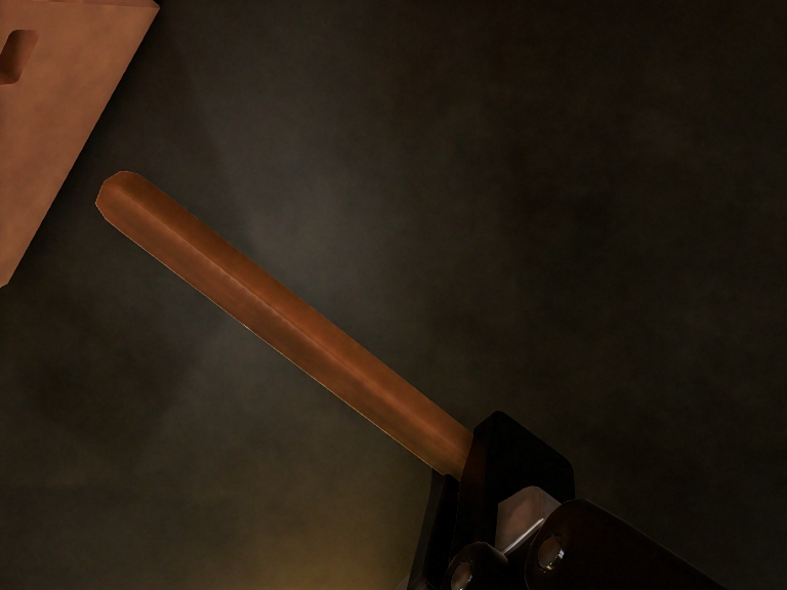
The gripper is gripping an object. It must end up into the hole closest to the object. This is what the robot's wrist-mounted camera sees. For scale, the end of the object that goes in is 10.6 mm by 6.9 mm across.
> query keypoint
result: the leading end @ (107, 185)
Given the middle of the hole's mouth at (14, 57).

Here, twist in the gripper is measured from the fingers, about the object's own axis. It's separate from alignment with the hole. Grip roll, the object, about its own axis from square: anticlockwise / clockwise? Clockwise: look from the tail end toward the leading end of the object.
anticlockwise

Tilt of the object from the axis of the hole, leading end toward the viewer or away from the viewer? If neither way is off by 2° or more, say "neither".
neither

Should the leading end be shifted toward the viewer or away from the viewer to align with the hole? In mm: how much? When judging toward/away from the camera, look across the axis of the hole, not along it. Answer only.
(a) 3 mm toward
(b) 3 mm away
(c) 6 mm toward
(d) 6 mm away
c

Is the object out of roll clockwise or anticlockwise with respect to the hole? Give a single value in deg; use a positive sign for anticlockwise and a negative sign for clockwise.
+16

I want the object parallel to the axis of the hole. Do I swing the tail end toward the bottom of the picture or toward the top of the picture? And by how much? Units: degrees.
0°

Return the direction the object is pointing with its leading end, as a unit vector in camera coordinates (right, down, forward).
[-0.78, -0.61, -0.13]

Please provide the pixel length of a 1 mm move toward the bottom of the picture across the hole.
5.7

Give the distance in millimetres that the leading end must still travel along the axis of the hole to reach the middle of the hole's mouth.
24 mm
